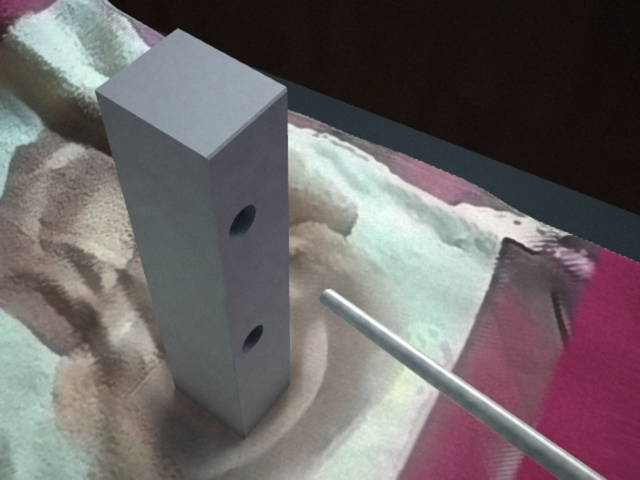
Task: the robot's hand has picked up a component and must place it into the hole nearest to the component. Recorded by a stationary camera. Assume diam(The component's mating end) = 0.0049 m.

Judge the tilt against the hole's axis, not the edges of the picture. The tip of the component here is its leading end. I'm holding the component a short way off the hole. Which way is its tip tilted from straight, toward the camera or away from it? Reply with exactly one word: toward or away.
toward
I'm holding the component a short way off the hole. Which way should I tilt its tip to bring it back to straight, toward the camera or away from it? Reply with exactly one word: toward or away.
away
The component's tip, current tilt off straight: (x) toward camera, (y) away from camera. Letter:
x
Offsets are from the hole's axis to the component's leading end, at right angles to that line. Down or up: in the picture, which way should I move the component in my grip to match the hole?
up
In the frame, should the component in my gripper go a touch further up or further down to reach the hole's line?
up
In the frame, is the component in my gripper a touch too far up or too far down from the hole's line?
down
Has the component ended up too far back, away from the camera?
Yes
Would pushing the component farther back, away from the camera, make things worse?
Yes
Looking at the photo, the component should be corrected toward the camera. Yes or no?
Yes
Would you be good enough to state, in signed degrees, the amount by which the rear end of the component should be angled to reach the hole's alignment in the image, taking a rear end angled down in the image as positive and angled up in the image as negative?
-3°
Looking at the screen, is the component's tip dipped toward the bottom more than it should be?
No
